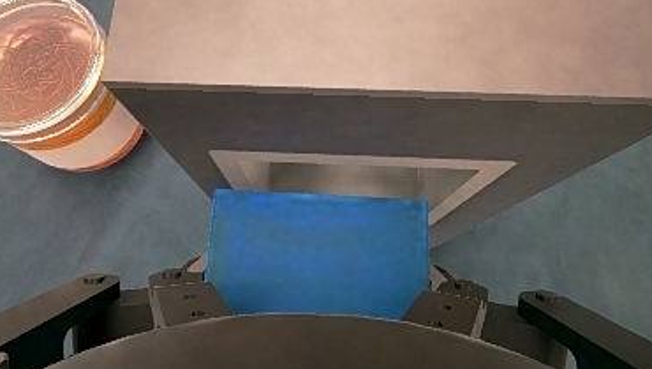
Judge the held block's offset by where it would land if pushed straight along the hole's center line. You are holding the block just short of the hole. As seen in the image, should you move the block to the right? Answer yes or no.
Yes
